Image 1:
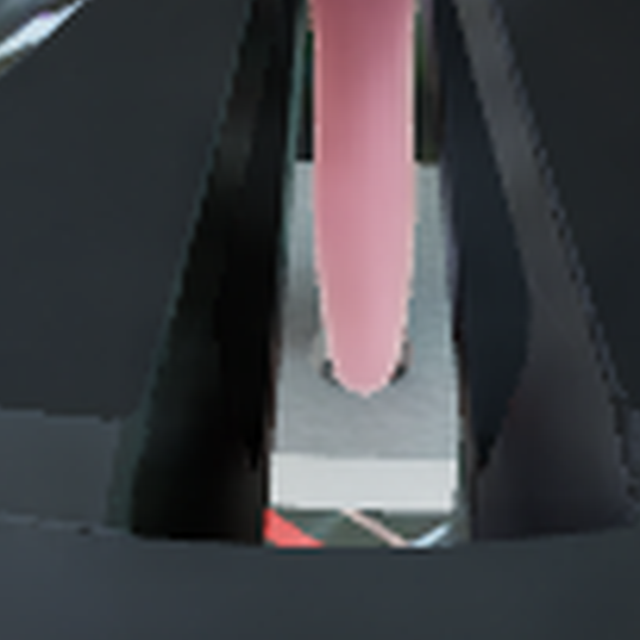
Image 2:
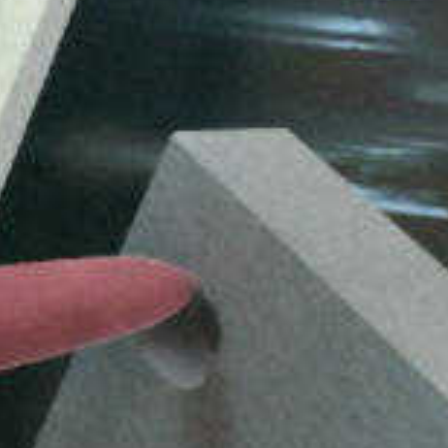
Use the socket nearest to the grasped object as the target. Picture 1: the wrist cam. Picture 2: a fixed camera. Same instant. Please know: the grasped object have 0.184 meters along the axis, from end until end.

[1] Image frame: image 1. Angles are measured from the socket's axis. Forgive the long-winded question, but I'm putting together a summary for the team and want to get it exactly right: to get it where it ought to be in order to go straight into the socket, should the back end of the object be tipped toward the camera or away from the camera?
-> Toward

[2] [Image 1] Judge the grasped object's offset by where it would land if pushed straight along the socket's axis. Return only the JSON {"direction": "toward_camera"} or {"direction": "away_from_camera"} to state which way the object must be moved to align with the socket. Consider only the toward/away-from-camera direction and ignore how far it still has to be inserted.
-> {"direction": "away_from_camera"}

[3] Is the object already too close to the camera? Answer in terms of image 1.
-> Yes
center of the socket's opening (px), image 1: (362, 352)
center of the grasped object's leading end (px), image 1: (364, 387)
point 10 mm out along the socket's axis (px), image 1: (361, 320)
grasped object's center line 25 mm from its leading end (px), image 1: (364, 296)
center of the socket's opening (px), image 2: (176, 330)
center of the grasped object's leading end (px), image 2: (188, 282)
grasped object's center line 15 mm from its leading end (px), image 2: (90, 301)
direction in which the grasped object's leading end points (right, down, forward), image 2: [0.79, -0.23, 0.57]
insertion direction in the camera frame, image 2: [0.77, -0.20, 0.61]
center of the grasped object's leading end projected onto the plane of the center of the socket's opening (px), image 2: (196, 281)
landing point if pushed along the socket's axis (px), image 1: (364, 391)

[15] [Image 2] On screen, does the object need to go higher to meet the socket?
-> No

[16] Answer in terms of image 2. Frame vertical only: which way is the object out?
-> Toward the top
